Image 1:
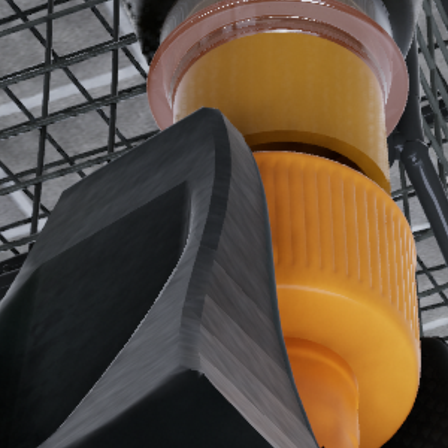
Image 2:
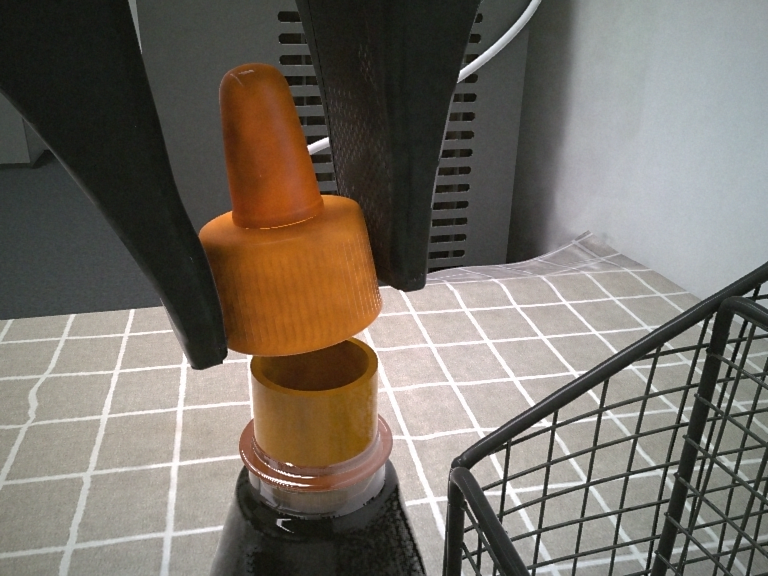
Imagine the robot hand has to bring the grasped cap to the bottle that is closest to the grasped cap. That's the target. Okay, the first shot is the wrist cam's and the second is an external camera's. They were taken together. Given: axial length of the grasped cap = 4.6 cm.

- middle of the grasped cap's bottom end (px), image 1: (271, 263)
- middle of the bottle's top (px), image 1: (283, 206)
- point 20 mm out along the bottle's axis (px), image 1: (289, 345)
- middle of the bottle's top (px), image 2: (314, 361)
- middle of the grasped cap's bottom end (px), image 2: (300, 316)
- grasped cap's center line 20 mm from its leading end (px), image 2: (280, 215)
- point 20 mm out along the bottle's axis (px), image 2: (313, 267)
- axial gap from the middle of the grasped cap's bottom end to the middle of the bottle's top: 10.3 mm
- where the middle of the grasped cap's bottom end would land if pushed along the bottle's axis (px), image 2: (301, 364)
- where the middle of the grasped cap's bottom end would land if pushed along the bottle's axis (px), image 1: (269, 193)
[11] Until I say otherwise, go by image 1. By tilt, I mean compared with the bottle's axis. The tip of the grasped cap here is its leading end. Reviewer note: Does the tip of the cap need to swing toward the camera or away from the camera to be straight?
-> The tip needs to swing 9.2° toward the camera.
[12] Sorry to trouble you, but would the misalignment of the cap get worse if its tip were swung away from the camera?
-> Yes
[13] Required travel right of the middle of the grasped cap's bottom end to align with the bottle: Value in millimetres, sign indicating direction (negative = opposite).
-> 1.6
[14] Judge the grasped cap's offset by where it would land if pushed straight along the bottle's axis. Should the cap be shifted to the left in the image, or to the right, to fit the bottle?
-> It should be shifted to the right.
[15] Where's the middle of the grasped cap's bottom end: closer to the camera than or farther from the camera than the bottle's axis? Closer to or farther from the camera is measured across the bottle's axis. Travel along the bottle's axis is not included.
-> closer
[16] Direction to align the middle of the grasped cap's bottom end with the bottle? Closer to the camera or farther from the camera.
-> farther
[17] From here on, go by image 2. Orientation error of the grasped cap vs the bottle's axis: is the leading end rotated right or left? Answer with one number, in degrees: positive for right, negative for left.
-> 8.7
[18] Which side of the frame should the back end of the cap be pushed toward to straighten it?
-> Right
